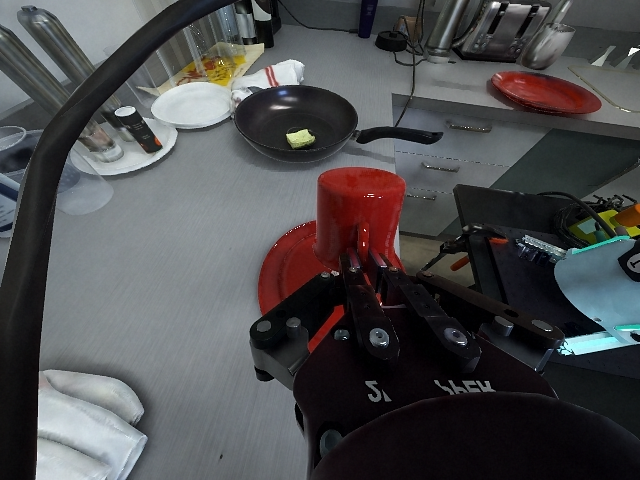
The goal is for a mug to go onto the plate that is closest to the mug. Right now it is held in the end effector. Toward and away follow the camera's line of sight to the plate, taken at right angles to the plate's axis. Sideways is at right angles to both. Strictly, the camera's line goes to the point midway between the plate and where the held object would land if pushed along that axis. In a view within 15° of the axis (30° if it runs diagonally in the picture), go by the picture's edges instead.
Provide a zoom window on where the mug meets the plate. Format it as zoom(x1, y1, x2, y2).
zoom(190, 140, 460, 410)
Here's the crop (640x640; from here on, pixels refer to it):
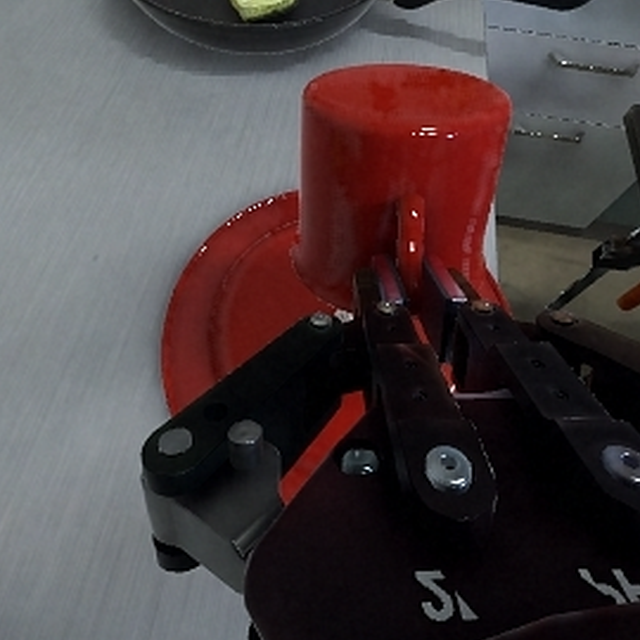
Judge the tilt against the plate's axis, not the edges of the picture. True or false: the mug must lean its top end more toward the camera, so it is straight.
True
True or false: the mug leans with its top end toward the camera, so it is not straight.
False
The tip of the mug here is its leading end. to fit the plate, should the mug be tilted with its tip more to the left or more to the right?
left
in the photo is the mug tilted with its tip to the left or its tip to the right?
right
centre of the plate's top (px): (345, 322)
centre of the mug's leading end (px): (385, 256)
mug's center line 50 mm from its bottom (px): (395, 161)
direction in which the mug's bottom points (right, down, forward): [0.00, 0.82, 0.57]
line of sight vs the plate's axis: 21°
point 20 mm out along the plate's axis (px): (348, 312)
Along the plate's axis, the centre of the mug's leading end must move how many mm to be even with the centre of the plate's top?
Can't tell exactly at this size: roughly 96 to 129 mm. A closer look would settle it.
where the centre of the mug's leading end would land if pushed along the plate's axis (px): (356, 328)
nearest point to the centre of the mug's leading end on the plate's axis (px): (369, 249)
